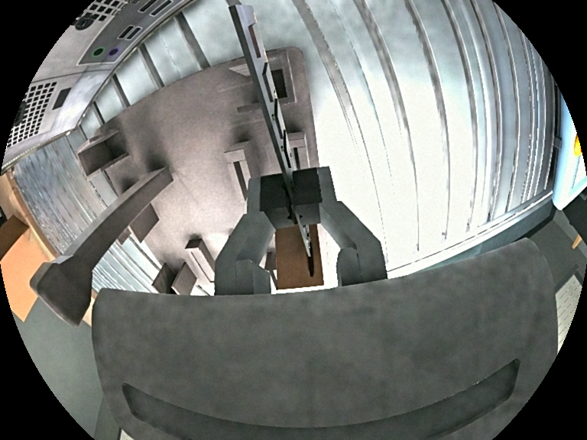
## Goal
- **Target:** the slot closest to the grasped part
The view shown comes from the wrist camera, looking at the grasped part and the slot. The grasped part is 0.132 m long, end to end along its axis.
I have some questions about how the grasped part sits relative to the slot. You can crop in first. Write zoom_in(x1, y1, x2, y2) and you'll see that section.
zoom_in(150, 80, 380, 310)
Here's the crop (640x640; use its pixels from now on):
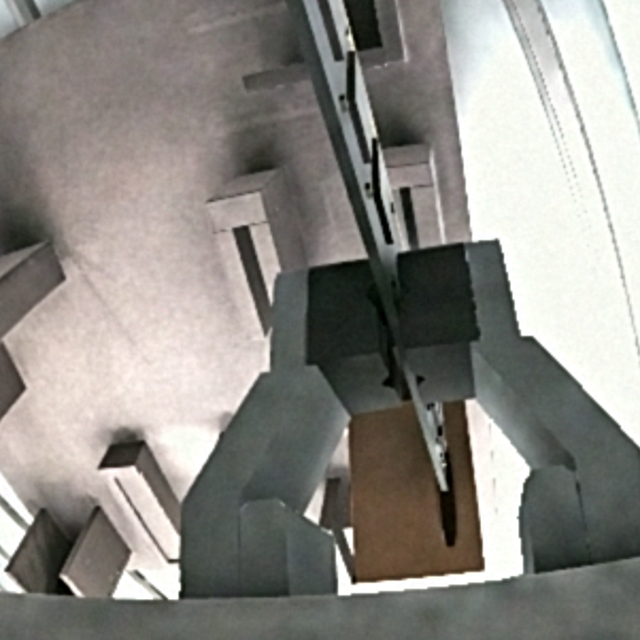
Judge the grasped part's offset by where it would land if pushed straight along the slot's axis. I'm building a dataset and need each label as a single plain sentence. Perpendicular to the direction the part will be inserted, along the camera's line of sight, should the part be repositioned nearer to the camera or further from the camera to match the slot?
It should be repositioned nearer to the camera.
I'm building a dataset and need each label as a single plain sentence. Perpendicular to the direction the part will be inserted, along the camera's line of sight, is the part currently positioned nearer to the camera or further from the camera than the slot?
It is positioned further from the camera.
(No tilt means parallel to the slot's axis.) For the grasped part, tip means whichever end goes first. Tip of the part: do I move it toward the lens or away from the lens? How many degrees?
Away from the lens, 5°
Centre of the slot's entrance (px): (443,484)
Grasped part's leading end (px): (439,434)
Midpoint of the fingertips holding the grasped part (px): (393,270)
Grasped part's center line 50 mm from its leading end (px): (405,314)
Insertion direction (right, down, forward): [0.16, 0.42, 0.89]
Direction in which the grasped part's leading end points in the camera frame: [0.18, 0.49, 0.85]
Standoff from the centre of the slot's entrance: 3 mm
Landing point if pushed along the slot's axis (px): (440,437)
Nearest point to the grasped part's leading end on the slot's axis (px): (442,481)
